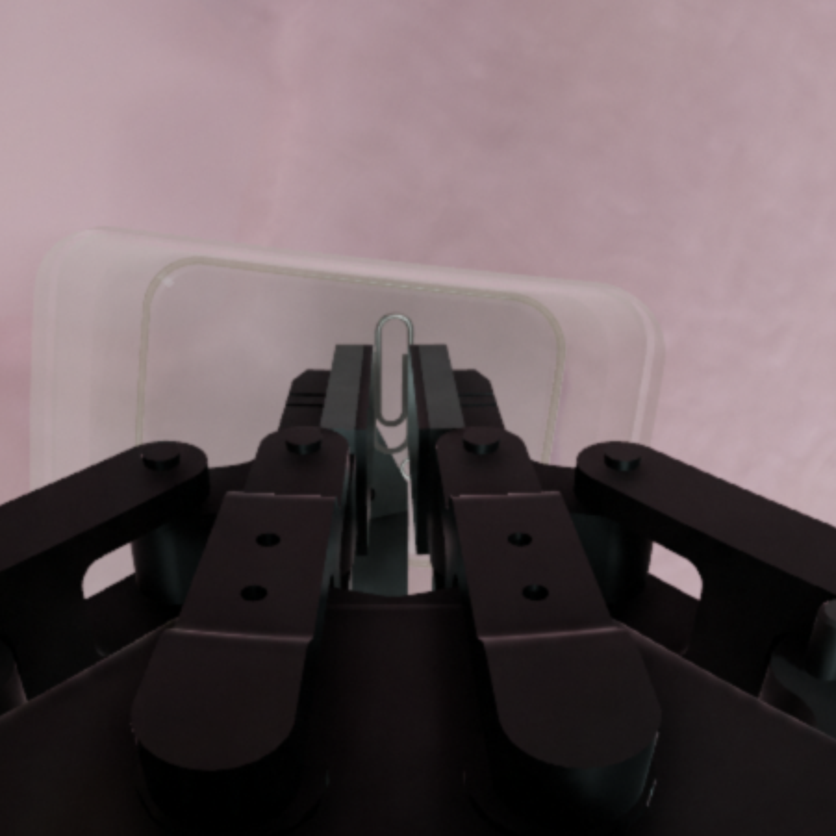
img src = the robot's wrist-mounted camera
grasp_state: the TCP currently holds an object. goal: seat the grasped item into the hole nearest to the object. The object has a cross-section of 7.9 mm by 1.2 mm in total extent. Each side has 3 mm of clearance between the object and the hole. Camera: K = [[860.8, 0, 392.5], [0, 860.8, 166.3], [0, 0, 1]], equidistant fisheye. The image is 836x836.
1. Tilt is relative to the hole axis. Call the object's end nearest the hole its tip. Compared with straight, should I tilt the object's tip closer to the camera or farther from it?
Closer to the camera.
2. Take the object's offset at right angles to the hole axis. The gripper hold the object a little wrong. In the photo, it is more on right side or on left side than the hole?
Right side
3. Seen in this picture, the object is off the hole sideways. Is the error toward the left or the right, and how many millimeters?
Toward the right, 10.0 mm
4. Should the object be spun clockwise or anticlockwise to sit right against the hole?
clockwise
